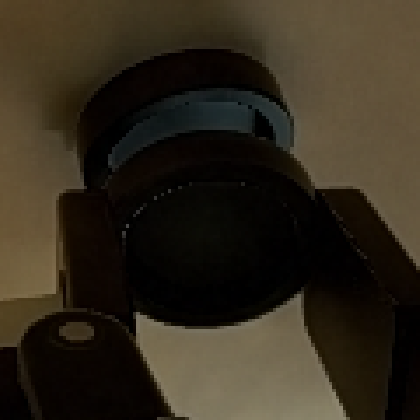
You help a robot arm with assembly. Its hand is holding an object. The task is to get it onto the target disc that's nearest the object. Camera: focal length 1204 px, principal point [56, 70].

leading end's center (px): [205, 214]
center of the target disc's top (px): [190, 158]
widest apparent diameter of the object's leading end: 223 px
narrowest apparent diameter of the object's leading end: 164 px
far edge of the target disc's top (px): [208, 216]
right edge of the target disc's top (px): [296, 125]
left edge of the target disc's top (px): [85, 191]
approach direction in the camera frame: [-0.18, -0.73, 0.66]
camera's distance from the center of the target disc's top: 17.5 cm
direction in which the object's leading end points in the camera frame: [-0.01, -0.58, 0.82]
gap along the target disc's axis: 7.7 mm
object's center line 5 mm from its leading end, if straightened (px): [214, 243]
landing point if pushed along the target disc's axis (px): [191, 171]
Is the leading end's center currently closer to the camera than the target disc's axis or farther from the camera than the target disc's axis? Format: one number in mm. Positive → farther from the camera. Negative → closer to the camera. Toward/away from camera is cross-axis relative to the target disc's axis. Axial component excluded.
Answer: 3.2
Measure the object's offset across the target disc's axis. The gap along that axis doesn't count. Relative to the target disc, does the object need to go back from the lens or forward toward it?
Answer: Forward toward the lens, 3.2 mm.
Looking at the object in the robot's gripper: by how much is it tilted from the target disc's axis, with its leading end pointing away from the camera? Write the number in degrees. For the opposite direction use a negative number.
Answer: 15
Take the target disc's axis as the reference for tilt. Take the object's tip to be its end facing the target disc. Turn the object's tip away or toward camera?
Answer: toward
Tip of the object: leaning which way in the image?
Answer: Right
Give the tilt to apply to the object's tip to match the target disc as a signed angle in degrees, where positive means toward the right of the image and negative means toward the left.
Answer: -6°
